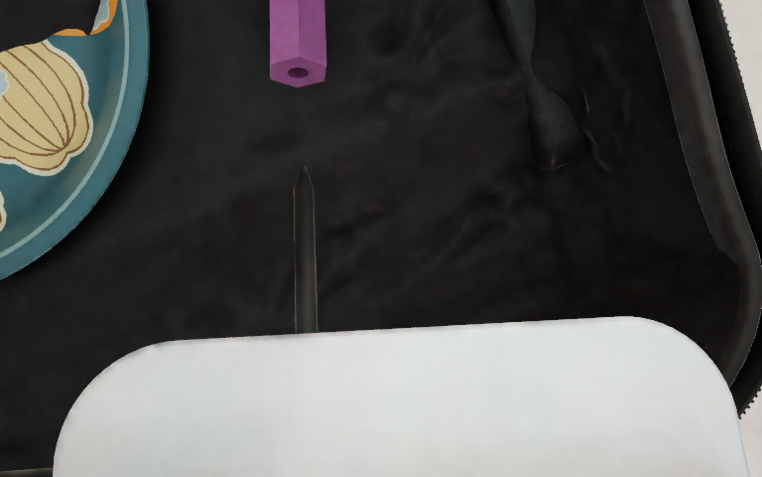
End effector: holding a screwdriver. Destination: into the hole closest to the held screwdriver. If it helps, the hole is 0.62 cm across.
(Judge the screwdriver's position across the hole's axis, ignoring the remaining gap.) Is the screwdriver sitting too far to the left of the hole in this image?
No
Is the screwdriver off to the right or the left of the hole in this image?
The right
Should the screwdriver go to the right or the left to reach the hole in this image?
The left
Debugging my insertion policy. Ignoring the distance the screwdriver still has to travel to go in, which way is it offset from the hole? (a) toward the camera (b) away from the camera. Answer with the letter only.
a
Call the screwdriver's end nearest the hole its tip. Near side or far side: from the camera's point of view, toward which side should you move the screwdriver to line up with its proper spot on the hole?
Far side
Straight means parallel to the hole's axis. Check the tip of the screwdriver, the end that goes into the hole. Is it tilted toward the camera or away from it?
Away from it
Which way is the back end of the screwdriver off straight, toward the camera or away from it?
Toward the camera, by 11°.
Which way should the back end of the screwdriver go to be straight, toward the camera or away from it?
Away from the camera, by 11°.
